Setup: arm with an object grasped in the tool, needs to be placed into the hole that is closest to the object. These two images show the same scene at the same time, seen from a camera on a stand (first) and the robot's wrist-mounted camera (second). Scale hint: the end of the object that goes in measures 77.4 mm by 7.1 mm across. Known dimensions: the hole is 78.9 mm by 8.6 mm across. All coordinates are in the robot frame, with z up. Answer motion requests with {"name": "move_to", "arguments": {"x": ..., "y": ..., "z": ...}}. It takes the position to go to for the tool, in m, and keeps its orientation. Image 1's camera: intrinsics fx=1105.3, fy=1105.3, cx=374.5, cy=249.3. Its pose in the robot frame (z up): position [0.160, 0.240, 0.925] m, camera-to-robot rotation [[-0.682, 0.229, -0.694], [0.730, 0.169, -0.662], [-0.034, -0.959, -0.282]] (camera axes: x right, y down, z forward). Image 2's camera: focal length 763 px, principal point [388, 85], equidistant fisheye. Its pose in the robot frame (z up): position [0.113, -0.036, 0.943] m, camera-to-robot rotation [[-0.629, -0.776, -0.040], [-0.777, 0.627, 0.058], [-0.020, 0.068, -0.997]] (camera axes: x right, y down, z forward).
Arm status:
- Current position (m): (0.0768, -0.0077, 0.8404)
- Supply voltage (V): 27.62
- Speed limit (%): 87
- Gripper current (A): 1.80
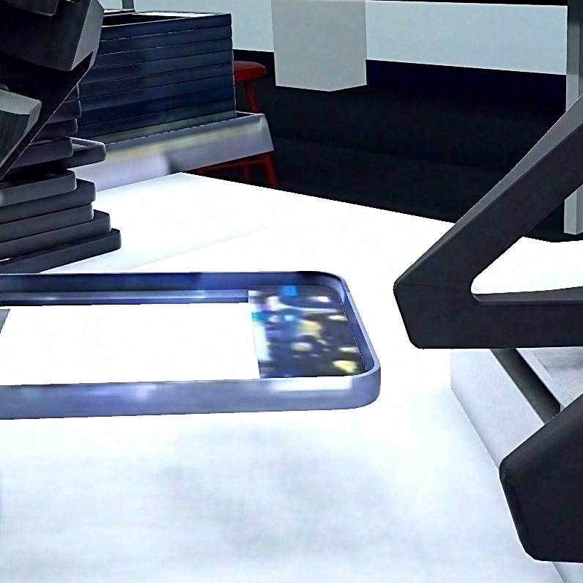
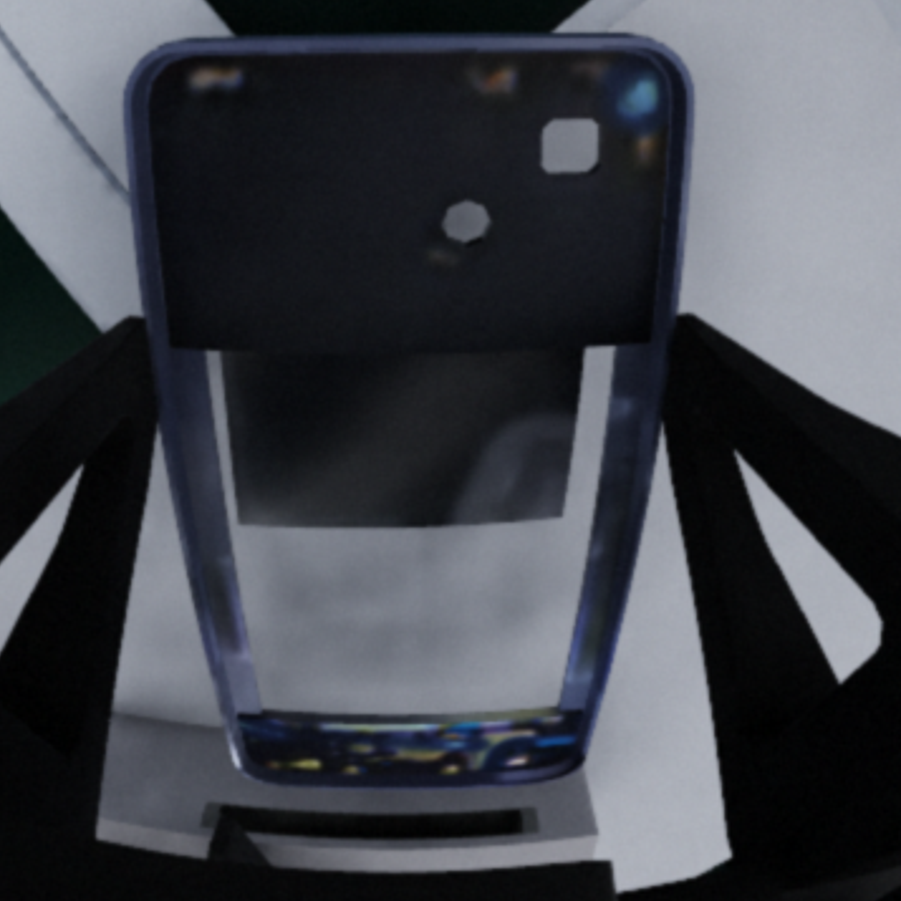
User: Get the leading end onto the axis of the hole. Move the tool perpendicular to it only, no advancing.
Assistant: {"name": "move_to", "arguments": {"x": 0.0835, "y": 0.0011, "z": 0.8355}}
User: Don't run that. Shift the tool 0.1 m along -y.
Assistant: {"name": "move_to", "arguments": {"x": 0.0768, "y": -0.1077, "z": 0.8404}}
